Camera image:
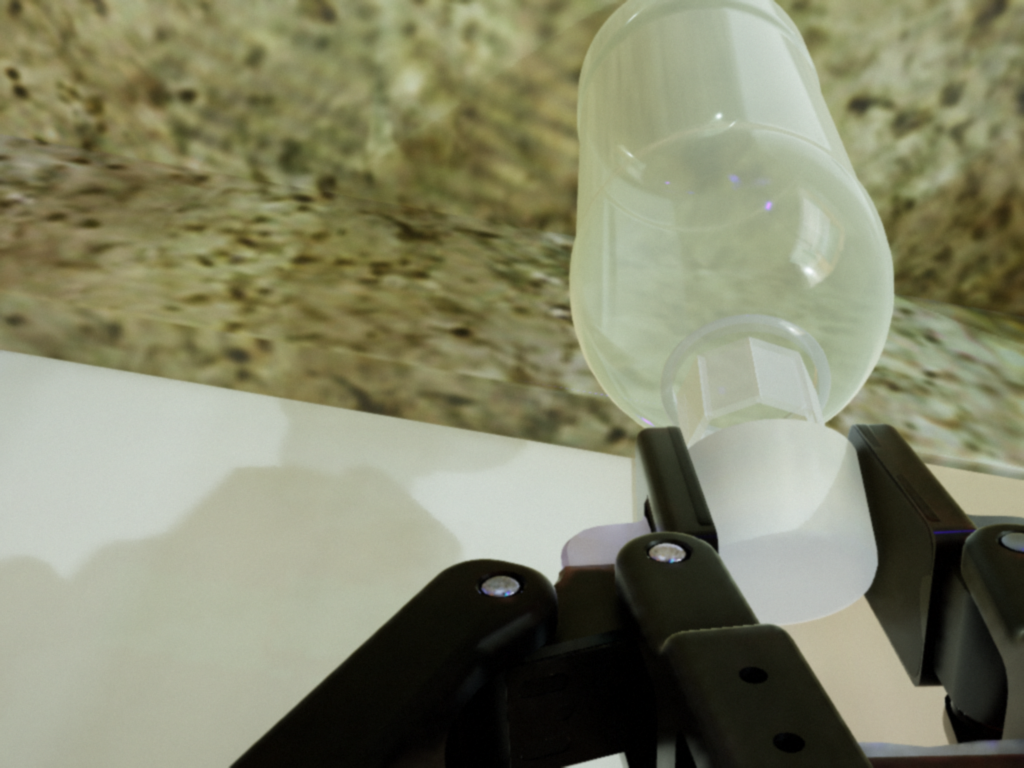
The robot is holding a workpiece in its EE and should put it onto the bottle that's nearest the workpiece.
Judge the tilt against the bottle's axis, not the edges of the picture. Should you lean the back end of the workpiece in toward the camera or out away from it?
toward
